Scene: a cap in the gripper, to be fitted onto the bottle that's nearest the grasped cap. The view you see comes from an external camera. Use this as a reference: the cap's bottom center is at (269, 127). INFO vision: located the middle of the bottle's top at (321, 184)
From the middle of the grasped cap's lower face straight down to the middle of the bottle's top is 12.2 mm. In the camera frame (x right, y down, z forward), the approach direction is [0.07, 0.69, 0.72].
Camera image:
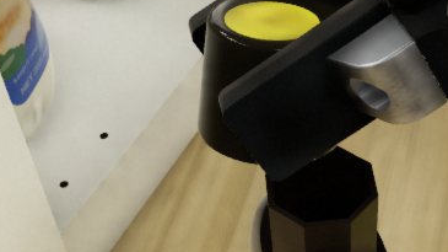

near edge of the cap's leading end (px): (272, 166)
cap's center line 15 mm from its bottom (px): (273, 66)
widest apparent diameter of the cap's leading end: 144 px
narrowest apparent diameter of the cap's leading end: 72 px
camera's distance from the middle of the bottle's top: 19.5 cm
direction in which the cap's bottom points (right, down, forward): [-0.05, 0.83, 0.55]
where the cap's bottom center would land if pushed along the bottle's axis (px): (273, 166)
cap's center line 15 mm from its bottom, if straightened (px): (265, 74)
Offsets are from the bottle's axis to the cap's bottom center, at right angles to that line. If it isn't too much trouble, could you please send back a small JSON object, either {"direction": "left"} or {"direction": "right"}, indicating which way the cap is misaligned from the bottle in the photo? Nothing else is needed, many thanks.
{"direction": "left"}
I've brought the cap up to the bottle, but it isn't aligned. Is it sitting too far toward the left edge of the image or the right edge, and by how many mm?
The left edge, 10.7 mm
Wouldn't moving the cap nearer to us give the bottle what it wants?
Yes
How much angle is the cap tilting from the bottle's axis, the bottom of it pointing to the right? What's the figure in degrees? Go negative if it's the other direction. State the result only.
-7
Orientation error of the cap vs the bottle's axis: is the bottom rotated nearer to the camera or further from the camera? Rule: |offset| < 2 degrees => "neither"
nearer
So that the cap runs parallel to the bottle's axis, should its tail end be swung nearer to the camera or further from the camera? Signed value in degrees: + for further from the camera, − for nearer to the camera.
-13
